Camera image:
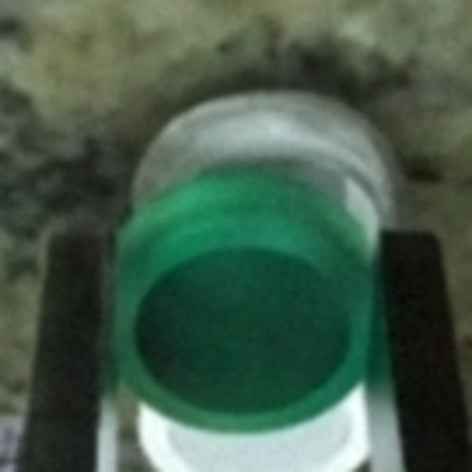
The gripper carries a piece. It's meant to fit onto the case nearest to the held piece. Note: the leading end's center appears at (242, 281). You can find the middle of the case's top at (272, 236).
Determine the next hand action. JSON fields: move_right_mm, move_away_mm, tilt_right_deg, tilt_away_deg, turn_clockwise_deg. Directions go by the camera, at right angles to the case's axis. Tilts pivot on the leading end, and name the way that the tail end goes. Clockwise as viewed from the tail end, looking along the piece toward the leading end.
{"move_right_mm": 3.7, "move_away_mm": -1.1, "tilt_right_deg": 1, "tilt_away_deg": 9, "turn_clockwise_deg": 0}
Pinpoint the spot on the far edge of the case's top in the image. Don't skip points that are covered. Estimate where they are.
(275, 315)
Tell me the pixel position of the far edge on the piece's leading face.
(247, 385)
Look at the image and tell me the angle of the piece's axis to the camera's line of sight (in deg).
38
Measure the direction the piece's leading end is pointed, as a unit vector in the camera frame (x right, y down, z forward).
[-0.04, -0.54, 0.84]
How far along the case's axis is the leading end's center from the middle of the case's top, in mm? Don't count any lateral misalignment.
5.9 mm
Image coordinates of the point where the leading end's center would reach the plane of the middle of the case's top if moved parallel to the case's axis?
(240, 245)
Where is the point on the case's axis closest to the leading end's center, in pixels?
(274, 273)
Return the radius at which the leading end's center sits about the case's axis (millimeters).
3.8
